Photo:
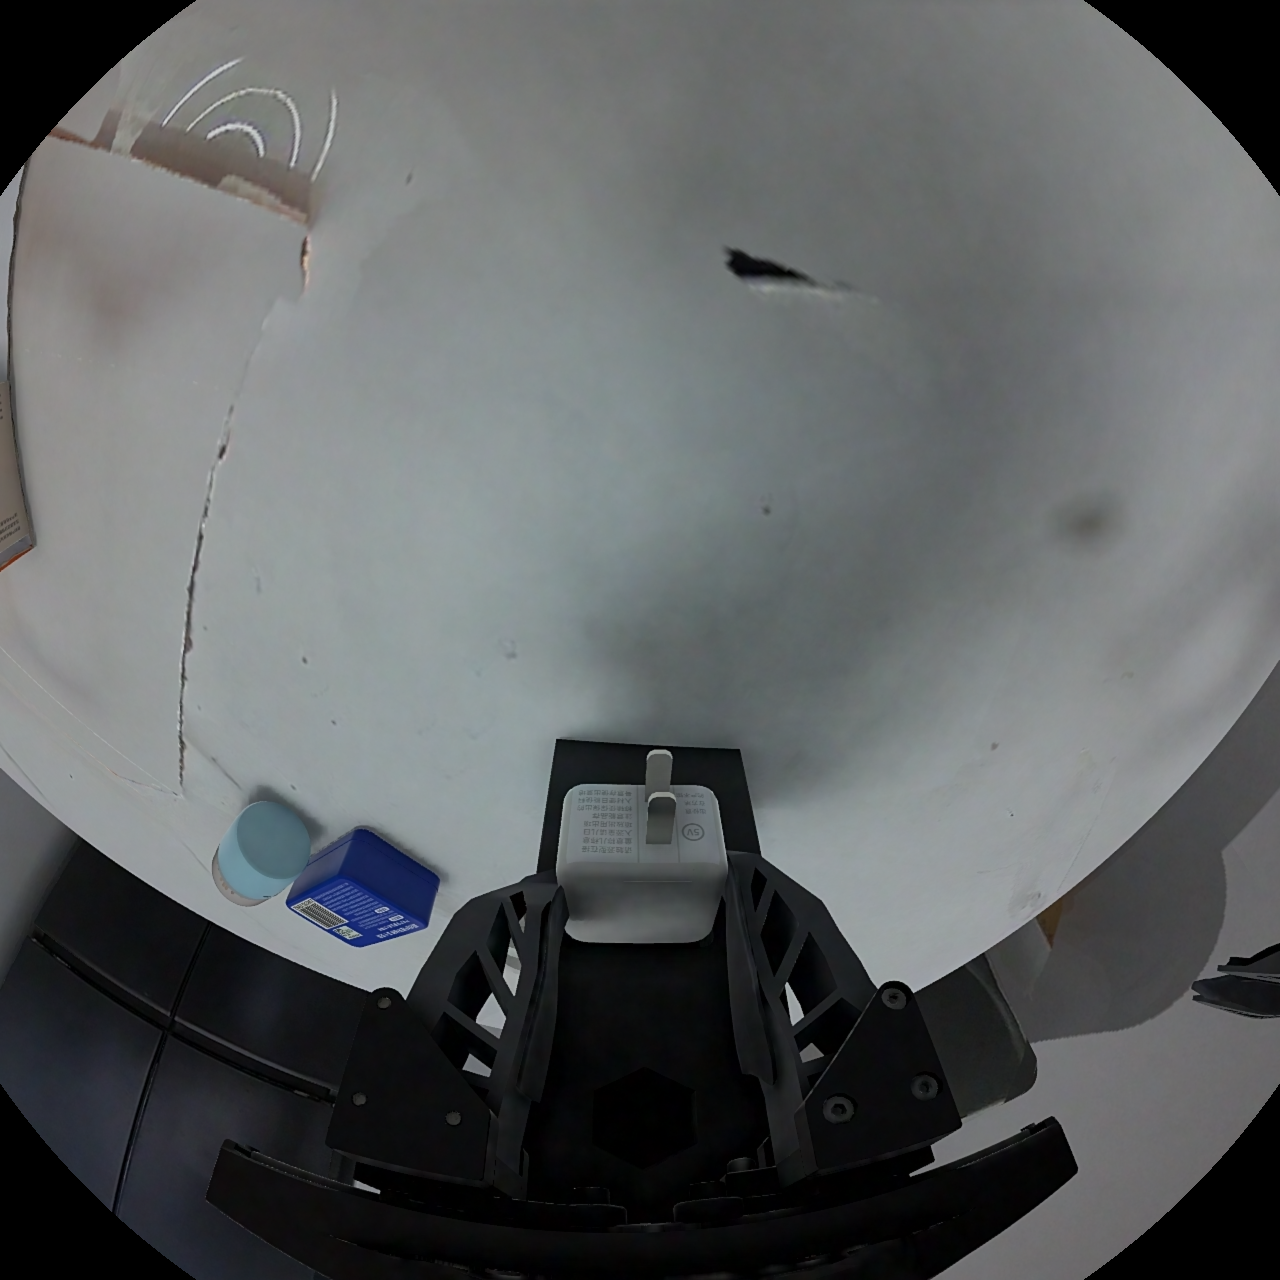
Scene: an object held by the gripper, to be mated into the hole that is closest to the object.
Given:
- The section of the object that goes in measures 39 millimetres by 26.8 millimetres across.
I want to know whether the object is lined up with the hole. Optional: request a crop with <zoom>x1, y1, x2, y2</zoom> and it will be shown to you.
<zoom>480, 710, 760, 990</zoom>
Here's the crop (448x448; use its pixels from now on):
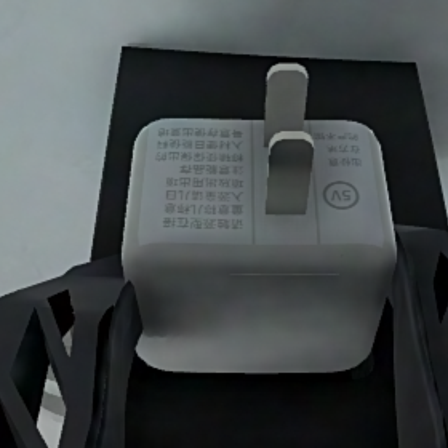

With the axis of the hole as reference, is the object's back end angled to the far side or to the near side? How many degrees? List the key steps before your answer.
If it were straight, the object would be seen about 29° from end-on
It's seen about 31° from end-on
Its back end leans 31 - 29 = 2° to the far side, so its leading end points to the near side
So: 2° to the far side

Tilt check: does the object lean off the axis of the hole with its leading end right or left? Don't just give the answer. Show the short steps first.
Leading end at (251, 313)
50 mm back along its center line: (263, 124)
If it were straight, that would be at (283, 134)
The difference has a component of 21.8 px left
At about 7.47 px/mm, that's 21.8 / 7.47 = 2.9 mm
Its back end leans asin(2.9 / 50) = 3° that way, so its leading end points right
So: right

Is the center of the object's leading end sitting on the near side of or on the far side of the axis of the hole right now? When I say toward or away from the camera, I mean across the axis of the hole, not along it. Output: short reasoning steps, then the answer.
Leading end at (251, 313), hole at (260, 310)
Gap along the axis ≈ 4.3 mm
Pushed straight in, it lands at (249, 324)
Its miss has a component of 15.4 px to the near side
Scale that way ≈ 4.66 px/mm
Offset = 15.4 / 4.66 = 3.3 mm
So: near side

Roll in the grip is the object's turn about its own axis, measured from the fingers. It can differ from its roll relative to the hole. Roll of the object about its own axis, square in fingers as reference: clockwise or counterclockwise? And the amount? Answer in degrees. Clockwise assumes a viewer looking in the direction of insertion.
1° clockwise

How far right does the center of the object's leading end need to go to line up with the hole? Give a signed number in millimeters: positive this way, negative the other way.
+1.4

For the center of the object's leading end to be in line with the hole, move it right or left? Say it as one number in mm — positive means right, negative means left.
+1.4

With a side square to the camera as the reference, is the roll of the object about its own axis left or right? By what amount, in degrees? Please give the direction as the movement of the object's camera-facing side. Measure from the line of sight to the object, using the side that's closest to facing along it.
4° right

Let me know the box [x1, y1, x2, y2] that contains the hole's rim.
[143, 242, 375, 378]

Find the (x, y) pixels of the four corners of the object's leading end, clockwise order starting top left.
(158, 253), (342, 255), (354, 374), (150, 374)

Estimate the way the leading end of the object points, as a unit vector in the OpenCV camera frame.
[-0.04, 0.86, 0.51]

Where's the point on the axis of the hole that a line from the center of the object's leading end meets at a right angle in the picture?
(262, 299)
